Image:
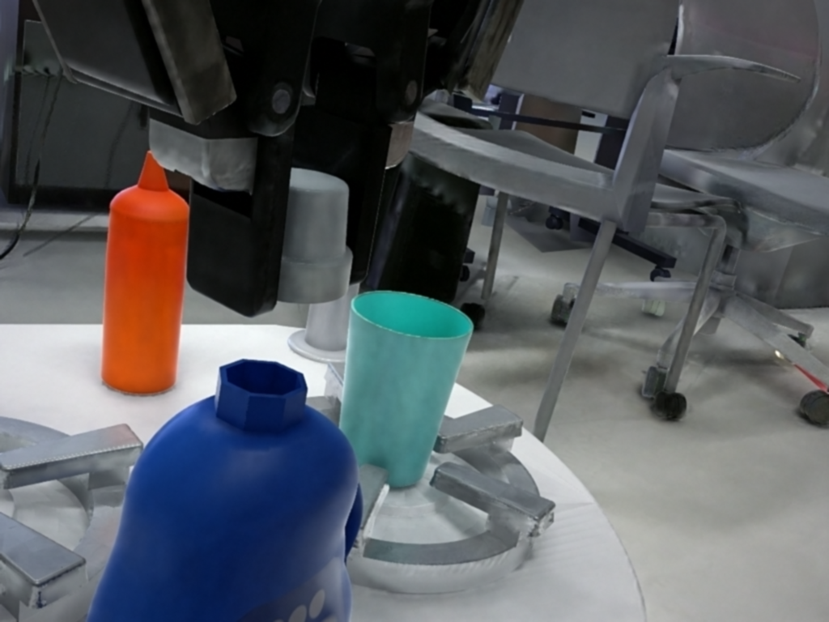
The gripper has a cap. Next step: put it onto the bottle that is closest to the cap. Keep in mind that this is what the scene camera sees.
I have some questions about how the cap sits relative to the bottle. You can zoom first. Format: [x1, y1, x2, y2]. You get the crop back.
[120, 100, 460, 440]
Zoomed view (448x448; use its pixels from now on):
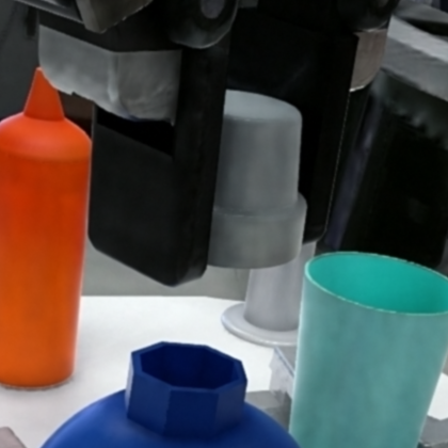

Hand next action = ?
Shift the cap 2.6 mm left and 8.7 mm closer to the camera. Then slide it straight on.
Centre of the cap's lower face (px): [225, 242]
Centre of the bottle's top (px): [189, 366]
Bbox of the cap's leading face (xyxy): [149, 217, 300, 270]
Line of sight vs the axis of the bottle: 65°
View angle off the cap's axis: 71°
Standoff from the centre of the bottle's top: 19.1 mm
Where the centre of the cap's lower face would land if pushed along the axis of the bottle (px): [208, 347]
